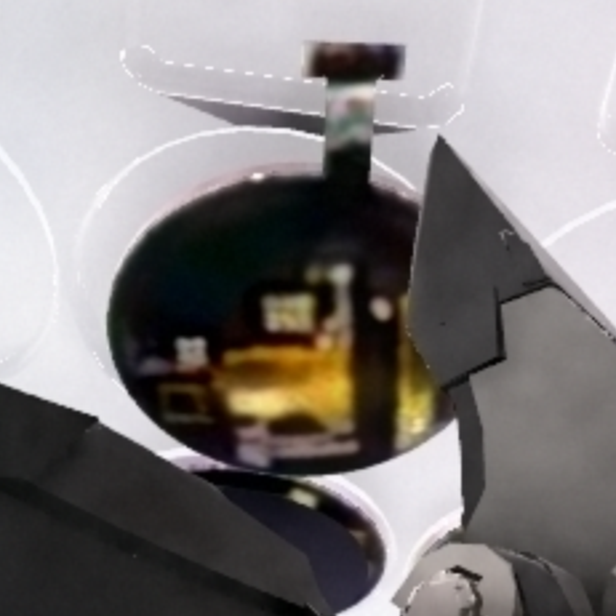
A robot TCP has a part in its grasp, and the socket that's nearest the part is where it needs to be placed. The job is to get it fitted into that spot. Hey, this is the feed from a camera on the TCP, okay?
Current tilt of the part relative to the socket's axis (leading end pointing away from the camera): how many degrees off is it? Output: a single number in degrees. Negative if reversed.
2
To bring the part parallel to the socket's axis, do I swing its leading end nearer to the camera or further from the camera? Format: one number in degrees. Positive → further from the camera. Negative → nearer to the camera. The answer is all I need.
-2
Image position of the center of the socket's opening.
(265,313)
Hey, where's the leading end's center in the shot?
(302,331)
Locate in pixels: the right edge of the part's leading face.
(489,345)
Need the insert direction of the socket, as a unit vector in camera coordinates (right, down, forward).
[0.00, -0.46, 0.89]
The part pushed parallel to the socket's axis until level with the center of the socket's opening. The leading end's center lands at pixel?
(304,314)
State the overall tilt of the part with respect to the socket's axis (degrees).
4°
